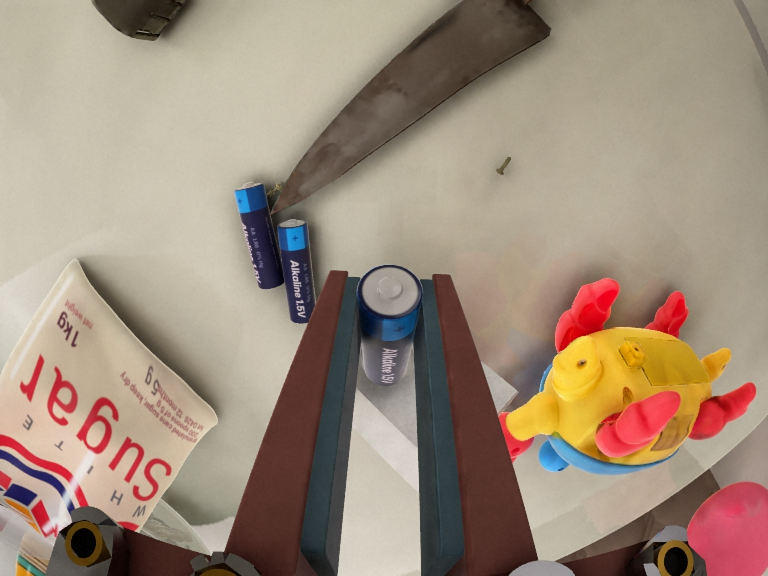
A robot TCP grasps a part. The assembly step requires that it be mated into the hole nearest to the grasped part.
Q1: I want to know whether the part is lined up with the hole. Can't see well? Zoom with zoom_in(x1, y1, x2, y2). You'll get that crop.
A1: zoom_in(280, 240, 490, 450)
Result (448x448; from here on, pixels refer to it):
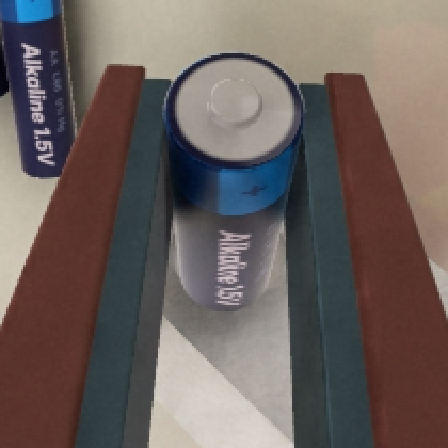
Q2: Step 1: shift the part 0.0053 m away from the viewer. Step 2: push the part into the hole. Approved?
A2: Not yet. Swing the part's rear end 9° away from the viewer, pivoting on its leading end. Then make that move, and guide it straight in.
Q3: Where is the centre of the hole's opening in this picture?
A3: [228, 249]
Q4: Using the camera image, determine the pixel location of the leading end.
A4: [224, 269]
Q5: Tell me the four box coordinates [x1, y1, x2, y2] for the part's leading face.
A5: [179, 227, 270, 312]
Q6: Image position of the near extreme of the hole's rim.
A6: [226, 301]
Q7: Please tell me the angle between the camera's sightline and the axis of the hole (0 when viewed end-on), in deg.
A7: 29°
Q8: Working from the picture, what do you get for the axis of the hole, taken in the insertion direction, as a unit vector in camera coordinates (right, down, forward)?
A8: [-0.02, 0.64, 0.77]
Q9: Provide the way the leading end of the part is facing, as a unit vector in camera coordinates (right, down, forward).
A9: [-0.02, 0.52, 0.86]
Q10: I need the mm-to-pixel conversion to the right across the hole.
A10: 6.2
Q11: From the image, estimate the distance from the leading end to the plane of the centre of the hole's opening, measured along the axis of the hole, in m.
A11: 0.0032 m
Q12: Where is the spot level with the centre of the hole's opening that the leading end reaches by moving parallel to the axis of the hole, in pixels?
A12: [224, 278]
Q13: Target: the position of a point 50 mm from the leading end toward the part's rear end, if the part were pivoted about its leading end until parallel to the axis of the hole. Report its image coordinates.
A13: [235, 41]
